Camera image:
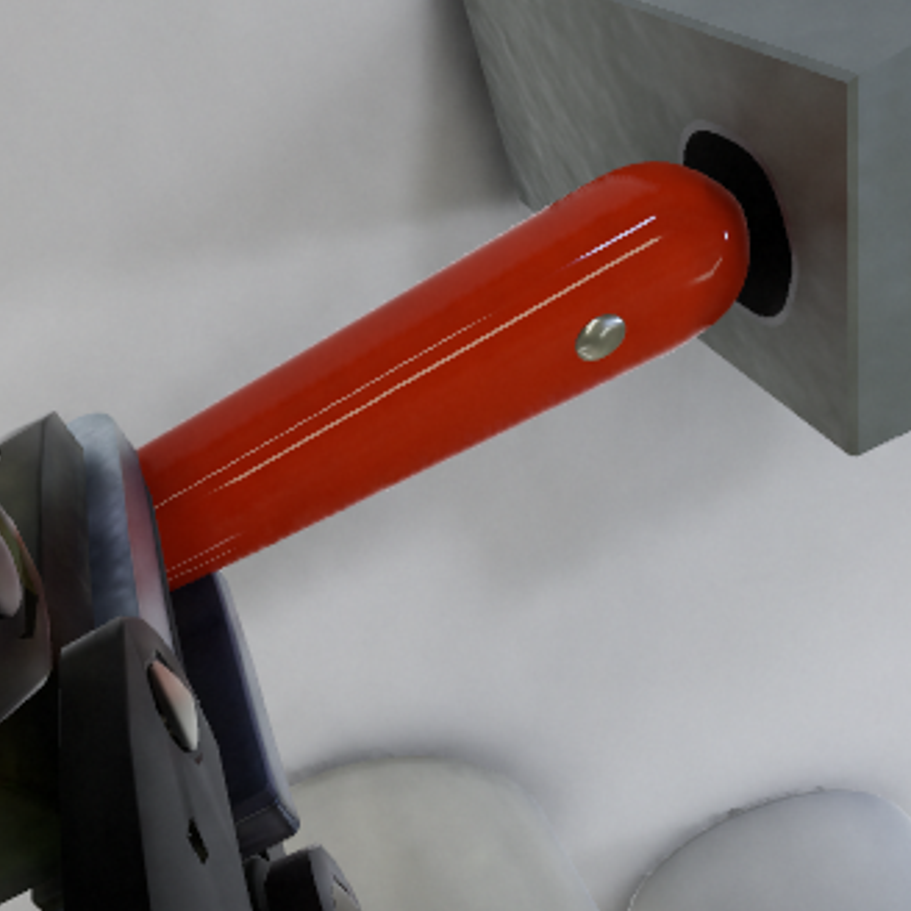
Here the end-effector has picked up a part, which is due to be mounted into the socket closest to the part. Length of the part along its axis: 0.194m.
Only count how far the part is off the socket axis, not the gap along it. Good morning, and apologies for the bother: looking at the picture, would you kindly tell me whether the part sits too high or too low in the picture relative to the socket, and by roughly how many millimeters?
Too high, by 1 mm
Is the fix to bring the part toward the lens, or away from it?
Away from the lens, 3 mm.
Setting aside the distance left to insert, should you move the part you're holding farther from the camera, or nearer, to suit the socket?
Farther
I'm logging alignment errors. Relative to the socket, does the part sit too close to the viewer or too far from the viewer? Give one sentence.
It sits too close to the viewer.
